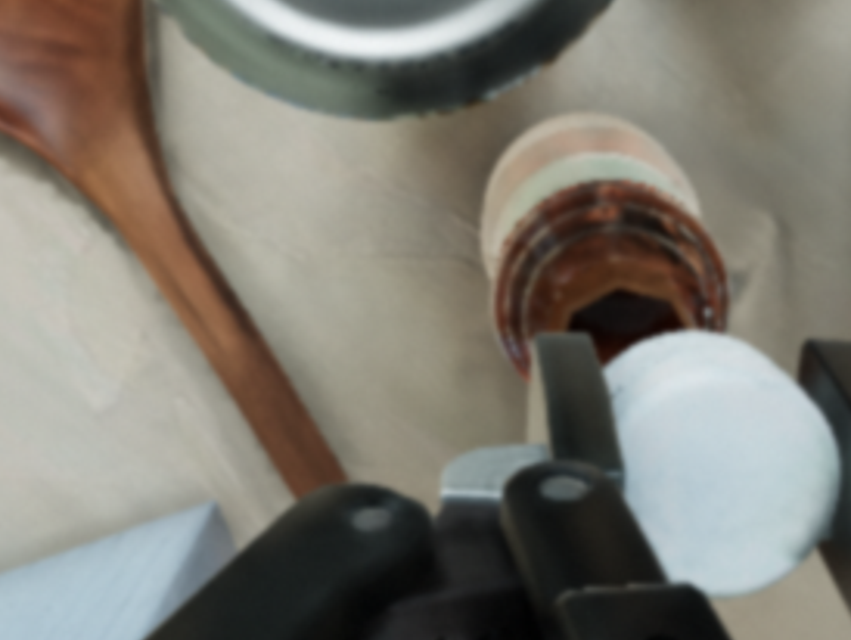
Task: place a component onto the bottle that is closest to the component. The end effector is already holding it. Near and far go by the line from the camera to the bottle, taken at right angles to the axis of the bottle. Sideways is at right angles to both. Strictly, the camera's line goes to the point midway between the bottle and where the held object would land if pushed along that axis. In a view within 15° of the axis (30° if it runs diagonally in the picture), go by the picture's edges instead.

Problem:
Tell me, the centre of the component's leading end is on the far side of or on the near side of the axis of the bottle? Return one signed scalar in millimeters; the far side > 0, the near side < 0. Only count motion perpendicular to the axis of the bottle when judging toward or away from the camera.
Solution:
3.1
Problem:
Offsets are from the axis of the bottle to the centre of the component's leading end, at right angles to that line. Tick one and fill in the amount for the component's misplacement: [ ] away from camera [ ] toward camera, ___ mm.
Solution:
Away from camera, 3.1 mm
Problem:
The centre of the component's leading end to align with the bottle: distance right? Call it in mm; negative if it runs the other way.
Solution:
-4.1
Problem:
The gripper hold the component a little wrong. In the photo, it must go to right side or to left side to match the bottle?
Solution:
Left side
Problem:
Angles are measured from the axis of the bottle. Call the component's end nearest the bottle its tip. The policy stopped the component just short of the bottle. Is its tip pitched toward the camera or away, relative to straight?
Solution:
Its tip is pitched away from the camera.
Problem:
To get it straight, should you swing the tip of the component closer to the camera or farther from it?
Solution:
closer
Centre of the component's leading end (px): [688, 442]
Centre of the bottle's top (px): [626, 354]
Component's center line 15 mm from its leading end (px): [713, 477]
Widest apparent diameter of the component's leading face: 230 px
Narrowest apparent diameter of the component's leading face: 221 px
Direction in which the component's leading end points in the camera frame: [0.01, -0.12, 0.99]
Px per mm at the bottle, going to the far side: 6.2
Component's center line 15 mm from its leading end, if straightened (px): [704, 485]
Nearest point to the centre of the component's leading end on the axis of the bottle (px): [649, 430]
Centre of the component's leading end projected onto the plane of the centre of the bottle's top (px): [658, 365]
